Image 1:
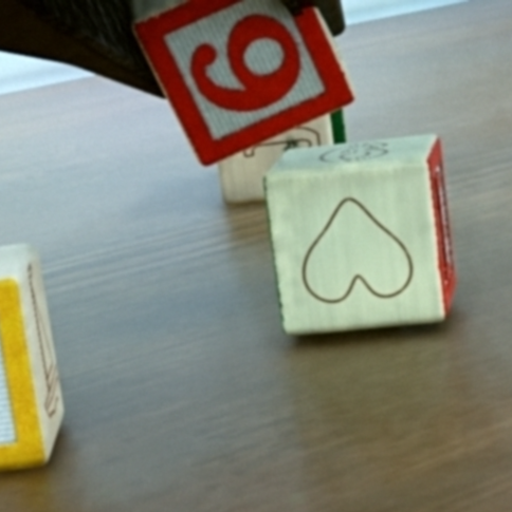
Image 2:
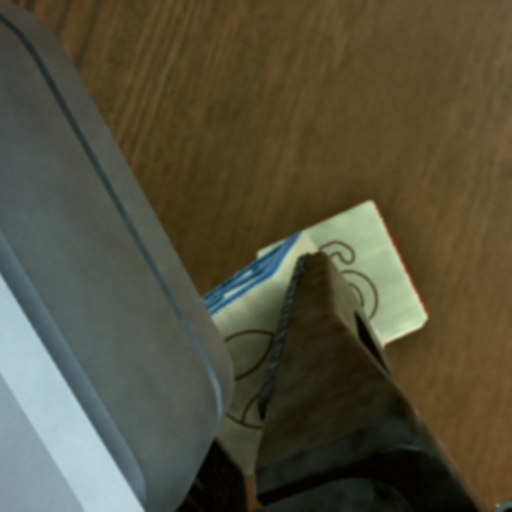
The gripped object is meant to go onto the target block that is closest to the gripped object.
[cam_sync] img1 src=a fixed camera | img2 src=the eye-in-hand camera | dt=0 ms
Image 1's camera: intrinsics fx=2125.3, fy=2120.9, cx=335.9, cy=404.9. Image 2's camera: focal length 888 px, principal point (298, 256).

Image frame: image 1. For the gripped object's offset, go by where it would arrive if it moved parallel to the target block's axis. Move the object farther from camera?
Yes
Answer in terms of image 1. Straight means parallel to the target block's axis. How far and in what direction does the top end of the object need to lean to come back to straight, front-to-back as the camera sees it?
18° away from the camera
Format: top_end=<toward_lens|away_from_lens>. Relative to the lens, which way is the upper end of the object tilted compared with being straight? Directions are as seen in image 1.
top_end=toward_lens
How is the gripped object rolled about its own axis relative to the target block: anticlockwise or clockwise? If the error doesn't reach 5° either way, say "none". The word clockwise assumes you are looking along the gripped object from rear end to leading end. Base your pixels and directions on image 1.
Anticlockwise
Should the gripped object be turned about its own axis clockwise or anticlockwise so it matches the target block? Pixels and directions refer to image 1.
Clockwise
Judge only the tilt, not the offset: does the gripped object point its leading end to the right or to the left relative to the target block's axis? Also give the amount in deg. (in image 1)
Right, 16°
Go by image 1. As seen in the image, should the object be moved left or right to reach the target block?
Right
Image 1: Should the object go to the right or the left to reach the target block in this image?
The right
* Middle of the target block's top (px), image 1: (353, 152)
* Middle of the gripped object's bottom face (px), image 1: (272, 105)
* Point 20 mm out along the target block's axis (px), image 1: (339, 43)
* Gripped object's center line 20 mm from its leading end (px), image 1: (227, 9)
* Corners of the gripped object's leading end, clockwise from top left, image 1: (190, 106), (337, 41), (359, 103), (202, 172)
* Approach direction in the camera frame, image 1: [0.12, 0.96, 0.25]
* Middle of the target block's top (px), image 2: (340, 285)
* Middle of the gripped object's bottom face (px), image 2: (289, 322)
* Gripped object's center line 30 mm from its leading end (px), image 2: (259, 380)
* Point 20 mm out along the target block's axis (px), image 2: (335, 275)
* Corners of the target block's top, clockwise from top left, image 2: (253, 252), (373, 197), (430, 318), (306, 374)
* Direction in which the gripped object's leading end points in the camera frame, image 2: [0.17, -0.28, 0.95]
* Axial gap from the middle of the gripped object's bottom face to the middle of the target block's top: 10.7 mm
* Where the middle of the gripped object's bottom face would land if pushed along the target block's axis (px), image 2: (294, 325)
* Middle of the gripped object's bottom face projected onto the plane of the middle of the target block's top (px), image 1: (279, 163)
